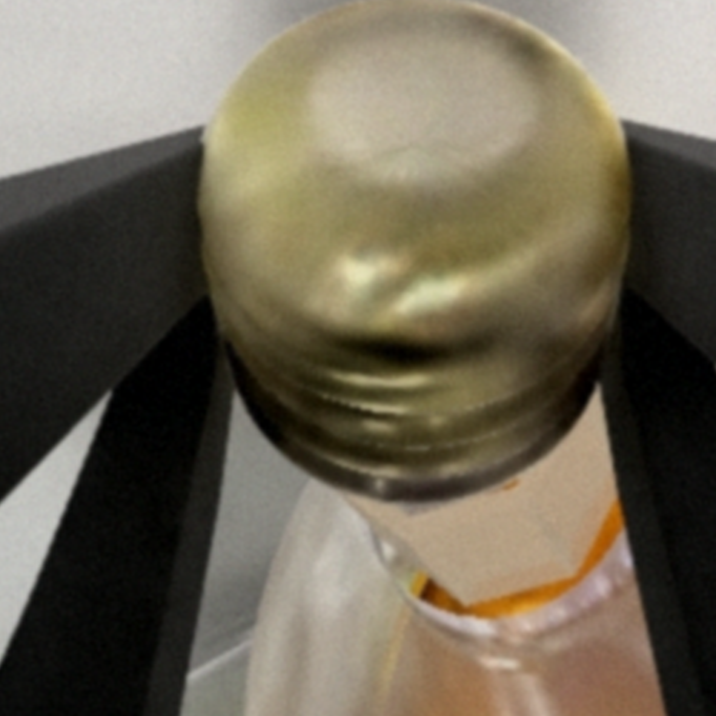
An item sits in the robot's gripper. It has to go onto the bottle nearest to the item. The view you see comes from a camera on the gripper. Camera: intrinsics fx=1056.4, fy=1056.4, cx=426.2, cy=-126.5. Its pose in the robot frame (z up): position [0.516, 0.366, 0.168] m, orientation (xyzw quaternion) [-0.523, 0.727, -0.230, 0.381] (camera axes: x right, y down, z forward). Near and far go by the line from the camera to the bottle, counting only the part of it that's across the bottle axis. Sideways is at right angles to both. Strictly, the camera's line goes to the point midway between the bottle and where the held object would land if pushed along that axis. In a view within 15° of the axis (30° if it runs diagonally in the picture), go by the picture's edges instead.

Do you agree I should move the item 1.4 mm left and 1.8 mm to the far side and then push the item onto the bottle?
Not yet. That move goes the wrong way. Swing the item's upper end 16° left and 12° to the far side, pivoting on its bottom. Move the item 1.4 mm left and 1.8 mm to the near side. Then slide it straight on.

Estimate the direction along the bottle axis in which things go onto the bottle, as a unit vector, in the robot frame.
[0.00, 0.00, -1.00]

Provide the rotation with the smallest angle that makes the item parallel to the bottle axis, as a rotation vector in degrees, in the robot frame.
[-19, 5, 0]

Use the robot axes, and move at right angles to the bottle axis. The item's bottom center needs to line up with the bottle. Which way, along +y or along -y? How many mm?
+y, 0.7 mm

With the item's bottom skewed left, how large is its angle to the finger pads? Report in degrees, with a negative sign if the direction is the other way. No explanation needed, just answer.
1

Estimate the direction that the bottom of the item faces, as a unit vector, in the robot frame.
[0.08, 0.33, -0.94]
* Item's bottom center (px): (416, 294)
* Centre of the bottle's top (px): (444, 371)
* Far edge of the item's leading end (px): (331, 151)
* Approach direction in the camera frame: [0.31, 0.73, 0.60]
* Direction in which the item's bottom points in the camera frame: [-0.03, 0.76, 0.65]
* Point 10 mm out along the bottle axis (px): (401, 309)
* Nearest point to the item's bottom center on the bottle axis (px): (412, 324)
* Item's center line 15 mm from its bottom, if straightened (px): (343, 182)
